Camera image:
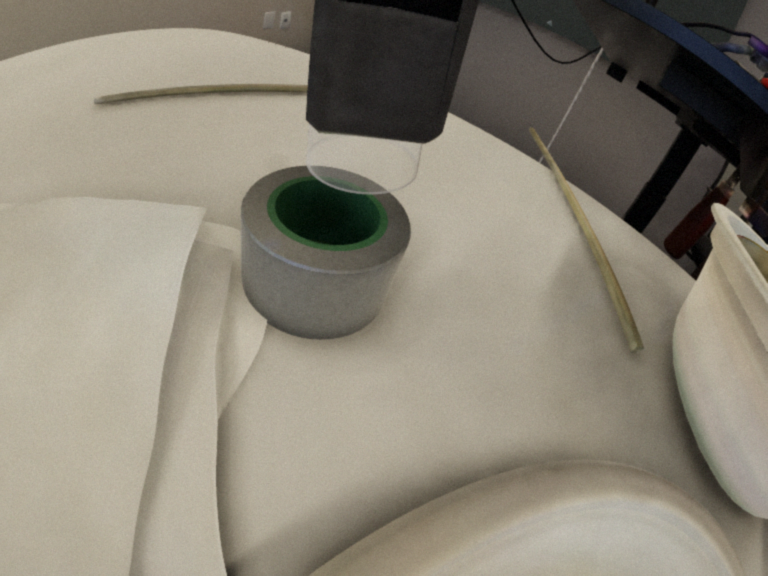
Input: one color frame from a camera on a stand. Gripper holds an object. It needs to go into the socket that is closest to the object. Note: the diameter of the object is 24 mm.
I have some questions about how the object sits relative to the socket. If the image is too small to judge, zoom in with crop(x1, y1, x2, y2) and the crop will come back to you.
crop(240, 80, 510, 350)
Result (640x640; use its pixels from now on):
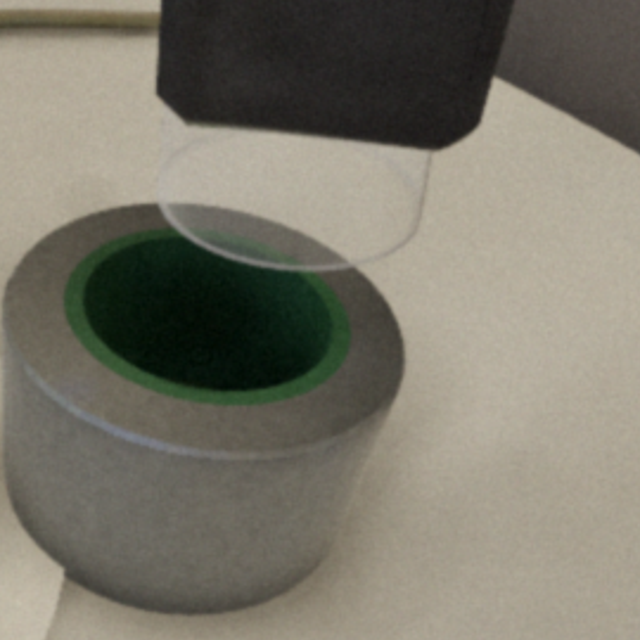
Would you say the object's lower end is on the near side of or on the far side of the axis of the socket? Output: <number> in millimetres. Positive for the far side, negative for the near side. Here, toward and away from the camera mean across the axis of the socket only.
0.0
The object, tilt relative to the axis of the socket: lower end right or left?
Right
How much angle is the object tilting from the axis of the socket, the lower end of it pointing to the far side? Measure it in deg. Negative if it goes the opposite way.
4.3
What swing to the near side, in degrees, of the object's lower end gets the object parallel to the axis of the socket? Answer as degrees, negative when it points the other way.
4.3
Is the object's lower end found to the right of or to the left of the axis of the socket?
Right
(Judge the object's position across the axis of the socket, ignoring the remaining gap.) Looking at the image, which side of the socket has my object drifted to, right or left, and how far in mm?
Right, 4.9 mm
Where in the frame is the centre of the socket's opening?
(209, 305)
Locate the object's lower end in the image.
(290, 192)
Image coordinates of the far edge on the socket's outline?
(227, 241)
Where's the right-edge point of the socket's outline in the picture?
(332, 333)
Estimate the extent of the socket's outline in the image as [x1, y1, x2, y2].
[83, 237, 332, 391]
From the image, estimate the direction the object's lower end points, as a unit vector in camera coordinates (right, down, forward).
[-0.14, 0.62, 0.77]
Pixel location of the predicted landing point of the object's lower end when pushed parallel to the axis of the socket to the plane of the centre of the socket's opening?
(257, 316)
